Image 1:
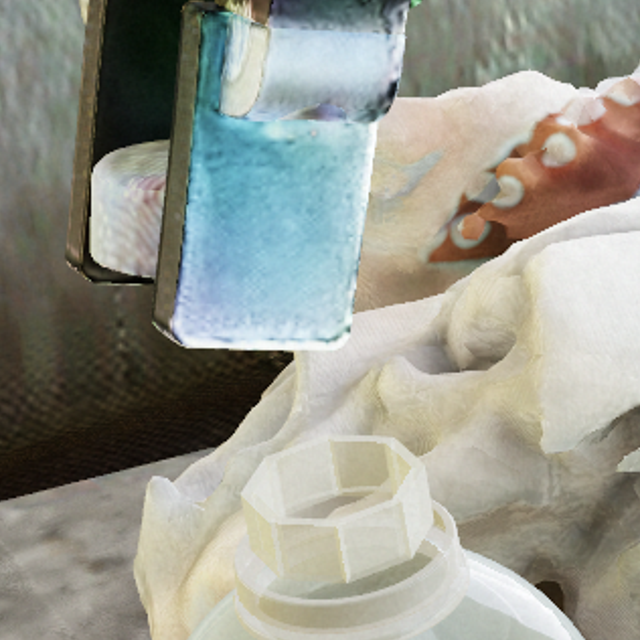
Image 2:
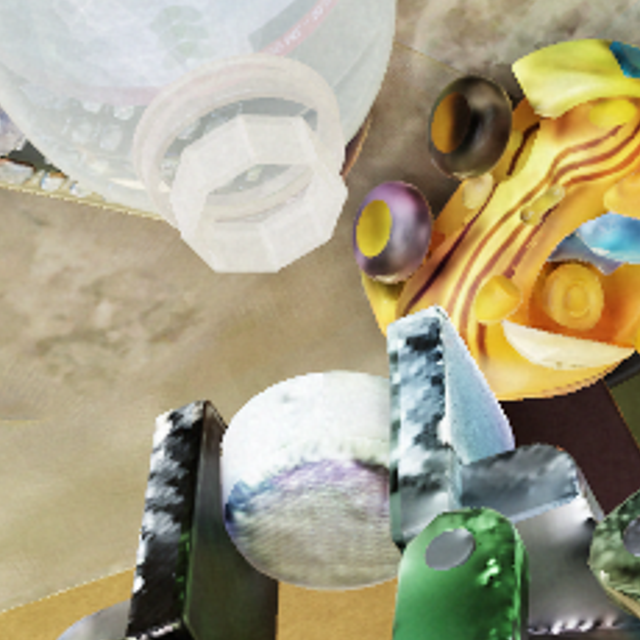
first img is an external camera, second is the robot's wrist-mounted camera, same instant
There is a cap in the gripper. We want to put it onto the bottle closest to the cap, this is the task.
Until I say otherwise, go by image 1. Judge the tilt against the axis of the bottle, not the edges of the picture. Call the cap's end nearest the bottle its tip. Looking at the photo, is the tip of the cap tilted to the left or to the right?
To the left.

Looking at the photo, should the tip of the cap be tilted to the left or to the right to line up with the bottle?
To the right.

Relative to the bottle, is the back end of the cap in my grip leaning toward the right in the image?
Yes

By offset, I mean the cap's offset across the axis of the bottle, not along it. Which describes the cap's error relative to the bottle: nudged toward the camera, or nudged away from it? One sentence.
It's nudged away from the camera.

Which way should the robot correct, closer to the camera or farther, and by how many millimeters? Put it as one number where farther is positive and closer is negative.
-1.3 mm

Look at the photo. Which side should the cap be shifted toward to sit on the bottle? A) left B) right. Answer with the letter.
B

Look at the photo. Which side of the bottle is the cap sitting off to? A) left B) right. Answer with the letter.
A

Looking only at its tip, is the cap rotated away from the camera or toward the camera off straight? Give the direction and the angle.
Toward the camera, 13°

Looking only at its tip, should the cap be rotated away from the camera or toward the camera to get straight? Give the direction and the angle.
Away from the camera, 13°

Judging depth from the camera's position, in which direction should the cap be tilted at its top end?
Toward the camera's position
